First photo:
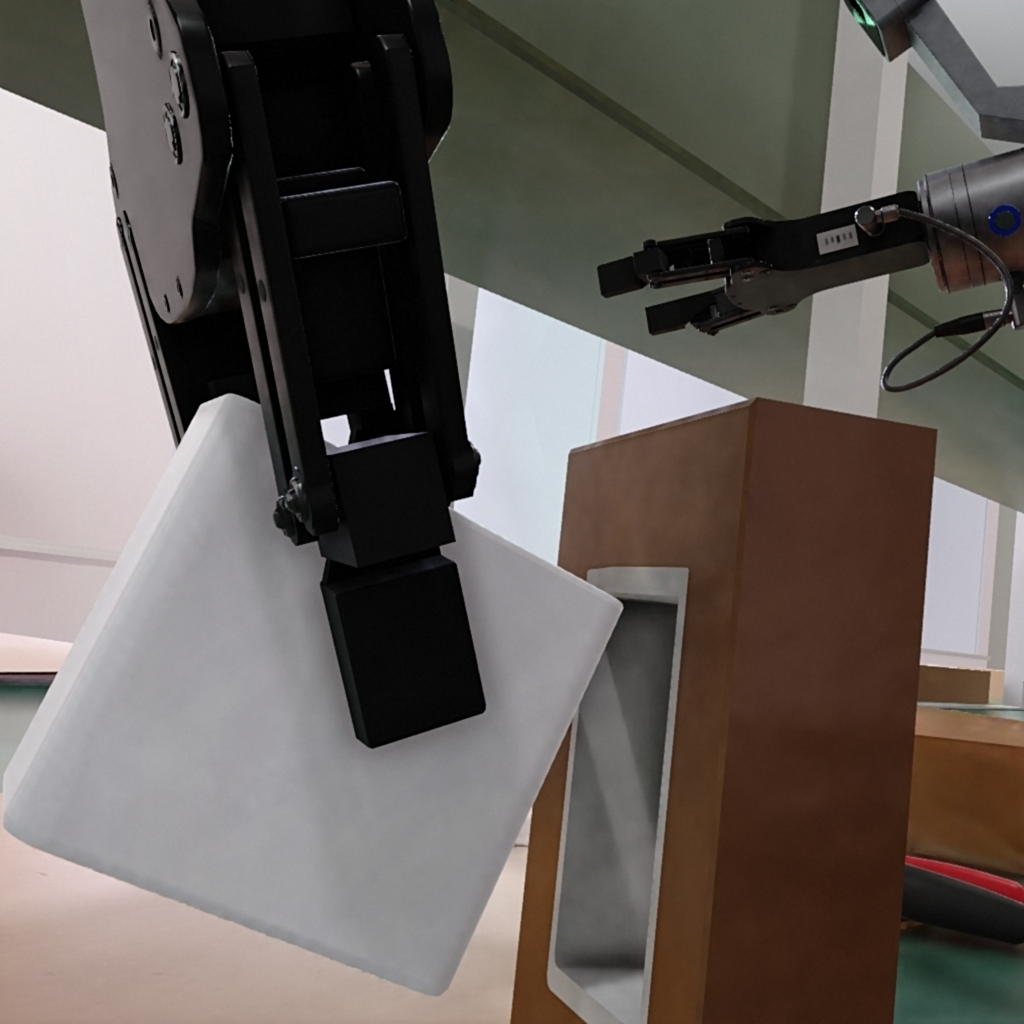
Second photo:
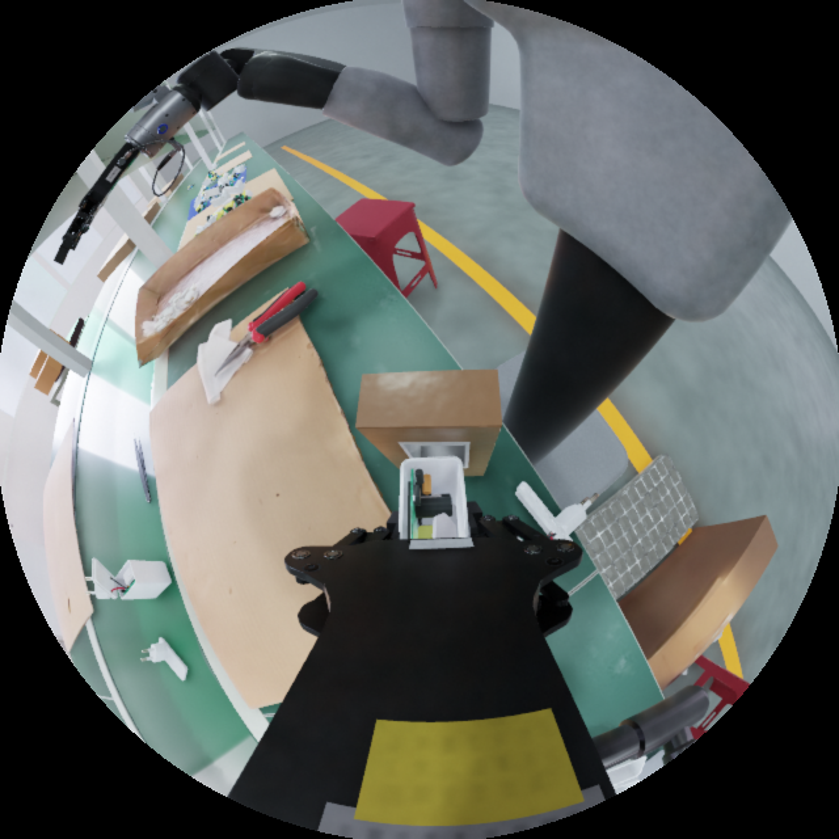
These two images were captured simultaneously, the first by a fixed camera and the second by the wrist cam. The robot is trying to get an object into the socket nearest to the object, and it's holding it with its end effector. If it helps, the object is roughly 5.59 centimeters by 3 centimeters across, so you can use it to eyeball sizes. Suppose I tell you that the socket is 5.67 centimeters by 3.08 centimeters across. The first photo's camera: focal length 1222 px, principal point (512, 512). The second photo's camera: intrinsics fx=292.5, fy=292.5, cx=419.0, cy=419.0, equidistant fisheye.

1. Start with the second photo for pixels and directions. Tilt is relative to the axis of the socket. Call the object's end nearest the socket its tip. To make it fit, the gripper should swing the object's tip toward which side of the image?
Right

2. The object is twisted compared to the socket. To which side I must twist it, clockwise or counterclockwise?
Counterclockwise

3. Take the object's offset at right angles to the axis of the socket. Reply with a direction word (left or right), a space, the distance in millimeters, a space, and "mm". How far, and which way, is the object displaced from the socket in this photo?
left 2.7 mm

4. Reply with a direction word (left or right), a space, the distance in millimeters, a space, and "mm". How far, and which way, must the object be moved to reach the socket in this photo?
right 2.7 mm

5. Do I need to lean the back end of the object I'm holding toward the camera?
No.

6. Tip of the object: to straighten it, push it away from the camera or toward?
Toward
